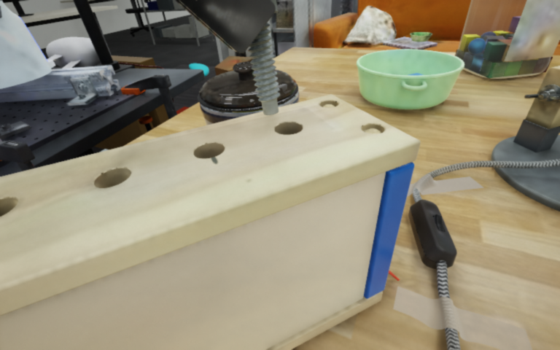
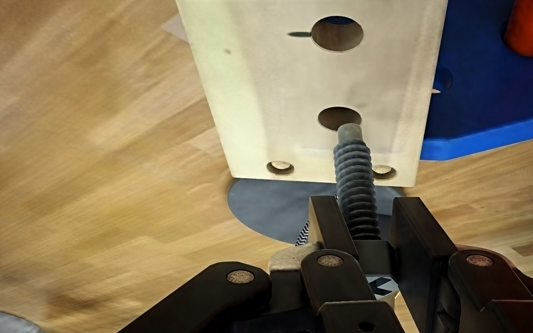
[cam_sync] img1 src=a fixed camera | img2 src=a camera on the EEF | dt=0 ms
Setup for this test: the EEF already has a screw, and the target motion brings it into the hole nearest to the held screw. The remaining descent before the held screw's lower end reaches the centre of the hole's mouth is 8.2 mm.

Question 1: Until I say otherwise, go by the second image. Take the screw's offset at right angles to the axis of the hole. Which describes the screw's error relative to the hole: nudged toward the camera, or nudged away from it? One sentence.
It's nudged toward the camera.
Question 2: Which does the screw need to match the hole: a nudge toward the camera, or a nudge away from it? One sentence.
It needs a nudge away from the camera.
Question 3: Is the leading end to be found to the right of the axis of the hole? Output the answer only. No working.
yes
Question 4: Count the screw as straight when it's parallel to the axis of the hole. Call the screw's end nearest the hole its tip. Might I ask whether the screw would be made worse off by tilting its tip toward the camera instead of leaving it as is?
No
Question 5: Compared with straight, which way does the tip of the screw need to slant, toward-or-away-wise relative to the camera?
Toward the camera
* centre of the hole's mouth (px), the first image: x=288, y=127
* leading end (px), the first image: x=271, y=113
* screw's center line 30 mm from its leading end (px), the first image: x=260, y=45
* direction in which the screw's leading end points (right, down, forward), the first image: [0.15, 0.87, 0.47]
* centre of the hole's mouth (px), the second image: x=339, y=119
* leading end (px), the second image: x=349, y=129
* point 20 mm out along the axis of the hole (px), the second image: x=335, y=173
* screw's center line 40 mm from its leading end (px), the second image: x=362, y=248
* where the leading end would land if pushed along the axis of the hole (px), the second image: x=350, y=107
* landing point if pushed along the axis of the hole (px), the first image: x=272, y=128
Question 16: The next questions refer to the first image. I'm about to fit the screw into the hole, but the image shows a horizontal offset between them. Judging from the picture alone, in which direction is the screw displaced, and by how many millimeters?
Left, 7.9 mm.
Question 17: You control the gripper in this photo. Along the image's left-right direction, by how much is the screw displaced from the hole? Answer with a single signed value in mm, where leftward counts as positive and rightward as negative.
+7.9 mm
